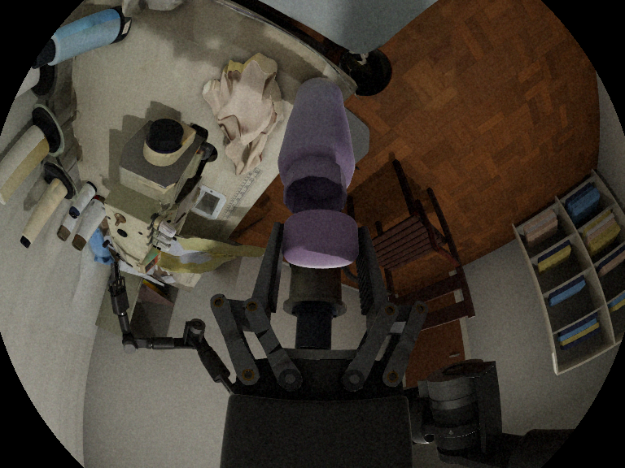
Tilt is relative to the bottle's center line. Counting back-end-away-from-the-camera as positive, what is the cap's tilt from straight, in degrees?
14 degrees

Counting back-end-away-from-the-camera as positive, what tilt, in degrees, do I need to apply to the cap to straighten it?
-14 degrees

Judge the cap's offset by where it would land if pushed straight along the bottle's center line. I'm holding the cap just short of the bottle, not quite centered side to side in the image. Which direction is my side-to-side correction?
Leftward.

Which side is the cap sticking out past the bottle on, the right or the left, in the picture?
right

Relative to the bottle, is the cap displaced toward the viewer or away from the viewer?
Away from the viewer

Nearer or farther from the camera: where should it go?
nearer

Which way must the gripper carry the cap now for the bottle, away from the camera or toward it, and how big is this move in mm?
Toward the camera, 12.7 mm.
